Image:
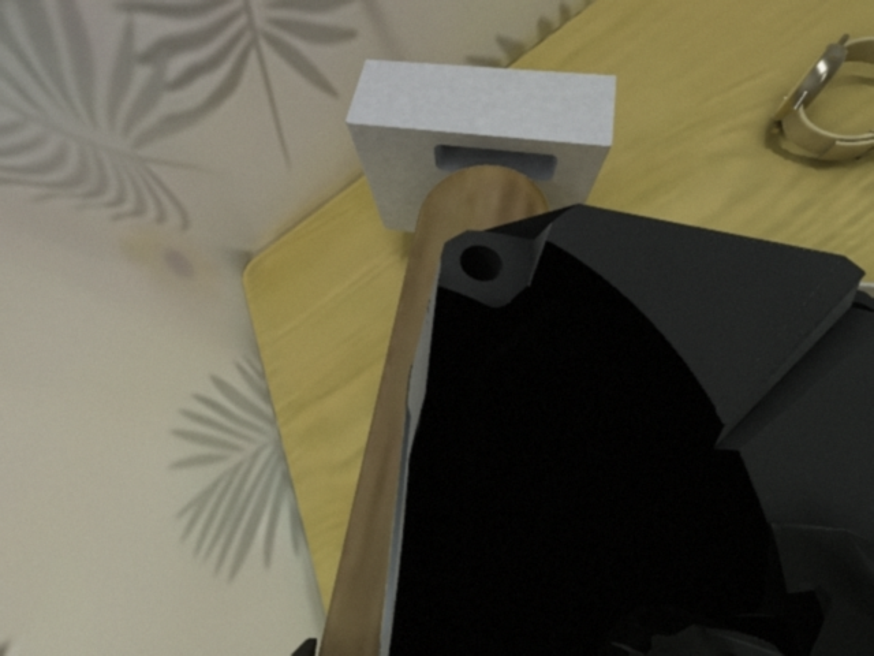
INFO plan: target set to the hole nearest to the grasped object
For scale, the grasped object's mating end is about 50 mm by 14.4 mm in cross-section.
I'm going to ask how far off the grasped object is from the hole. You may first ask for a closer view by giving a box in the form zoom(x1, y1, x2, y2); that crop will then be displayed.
zoom(370, 60, 600, 290)
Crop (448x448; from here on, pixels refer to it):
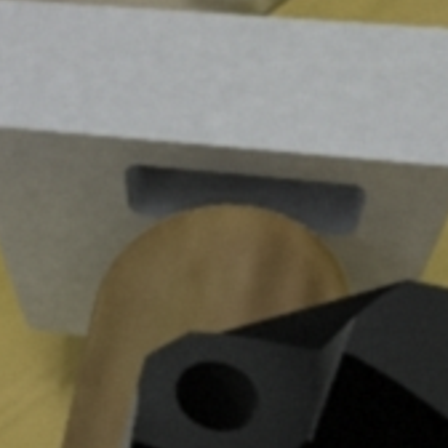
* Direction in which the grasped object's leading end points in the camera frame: [0.18, -0.94, 0.30]
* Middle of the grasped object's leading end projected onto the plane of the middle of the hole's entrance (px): (244, 187)
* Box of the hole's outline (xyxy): [123, 163, 369, 236]
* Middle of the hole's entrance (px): (241, 200)
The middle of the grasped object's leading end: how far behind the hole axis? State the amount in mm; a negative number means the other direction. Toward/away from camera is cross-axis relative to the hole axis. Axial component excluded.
-3.9
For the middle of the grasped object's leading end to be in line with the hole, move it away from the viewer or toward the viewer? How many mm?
3.9 mm away
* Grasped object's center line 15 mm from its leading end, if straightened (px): (227, 284)
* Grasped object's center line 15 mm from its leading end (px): (227, 284)
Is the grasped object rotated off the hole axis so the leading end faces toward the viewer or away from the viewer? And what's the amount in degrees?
0°
